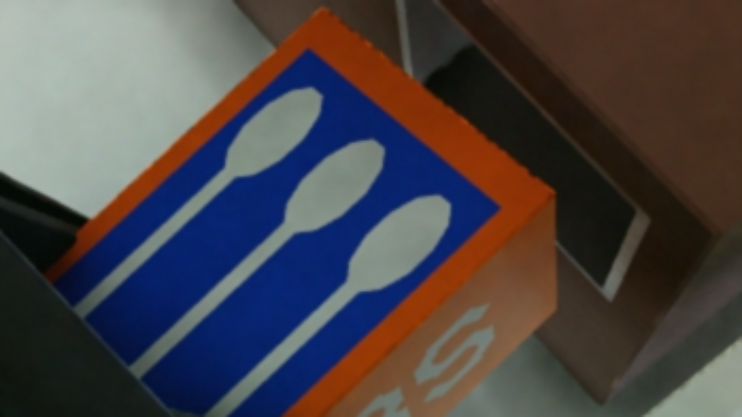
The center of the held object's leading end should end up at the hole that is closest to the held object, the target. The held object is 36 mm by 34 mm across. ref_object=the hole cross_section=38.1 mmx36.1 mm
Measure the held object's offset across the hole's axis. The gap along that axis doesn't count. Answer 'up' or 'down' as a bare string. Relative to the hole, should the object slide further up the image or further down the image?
down

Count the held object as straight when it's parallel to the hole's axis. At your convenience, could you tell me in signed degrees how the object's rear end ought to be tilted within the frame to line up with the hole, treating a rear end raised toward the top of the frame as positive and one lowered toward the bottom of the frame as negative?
+3.9°

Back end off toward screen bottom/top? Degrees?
Toward screen bottom, 3.9°

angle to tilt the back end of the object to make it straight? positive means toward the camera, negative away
-4.4°

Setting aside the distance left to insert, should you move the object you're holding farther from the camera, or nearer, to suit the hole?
Farther

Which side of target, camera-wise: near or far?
Near.
